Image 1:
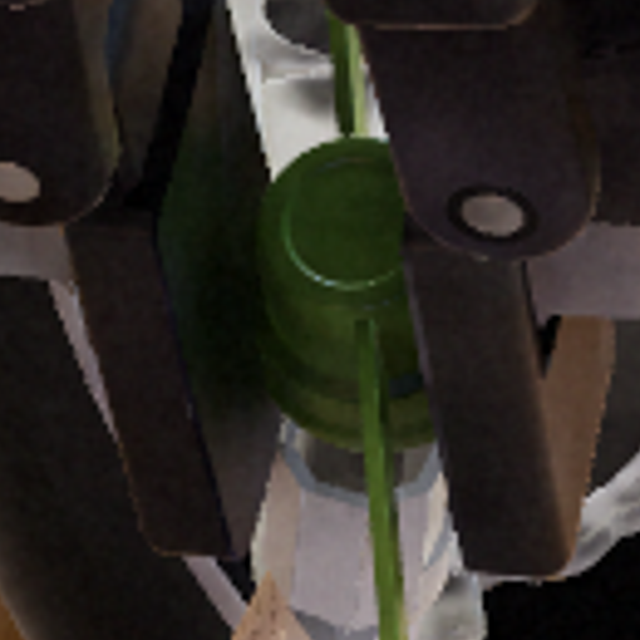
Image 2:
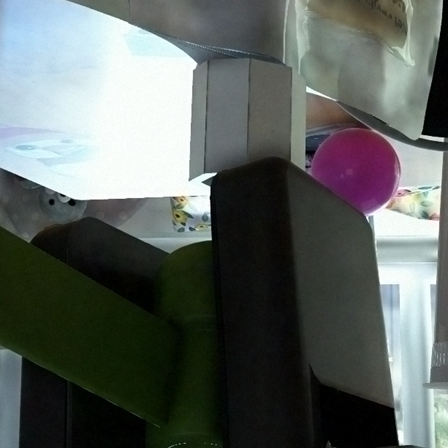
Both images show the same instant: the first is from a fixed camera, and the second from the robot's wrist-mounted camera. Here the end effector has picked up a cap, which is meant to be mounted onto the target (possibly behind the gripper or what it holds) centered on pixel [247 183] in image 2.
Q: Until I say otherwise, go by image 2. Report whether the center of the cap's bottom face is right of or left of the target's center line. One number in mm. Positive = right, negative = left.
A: 0
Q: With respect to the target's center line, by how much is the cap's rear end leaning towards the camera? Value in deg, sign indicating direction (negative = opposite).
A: 25
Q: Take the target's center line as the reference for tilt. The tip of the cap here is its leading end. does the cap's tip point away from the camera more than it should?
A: yes
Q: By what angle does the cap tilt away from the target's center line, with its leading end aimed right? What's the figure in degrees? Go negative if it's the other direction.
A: 8
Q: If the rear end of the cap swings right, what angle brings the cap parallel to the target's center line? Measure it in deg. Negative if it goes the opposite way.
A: 8
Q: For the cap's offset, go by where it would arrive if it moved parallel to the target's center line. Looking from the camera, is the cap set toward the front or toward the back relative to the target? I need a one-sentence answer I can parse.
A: It is set toward the back.
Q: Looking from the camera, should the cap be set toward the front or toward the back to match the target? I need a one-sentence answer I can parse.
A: It should be set toward the front.
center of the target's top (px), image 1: [362, 443]
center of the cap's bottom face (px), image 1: [384, 332]
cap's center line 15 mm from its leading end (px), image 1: [363, 251]
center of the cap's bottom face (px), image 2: [242, 283]
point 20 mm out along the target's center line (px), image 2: [243, 371]
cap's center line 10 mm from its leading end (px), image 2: [226, 368]
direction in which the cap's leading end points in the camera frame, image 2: [0.12, -0.78, 0.61]
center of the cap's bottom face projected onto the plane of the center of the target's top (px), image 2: [244, 184]
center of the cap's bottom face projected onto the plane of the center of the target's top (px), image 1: [372, 440]
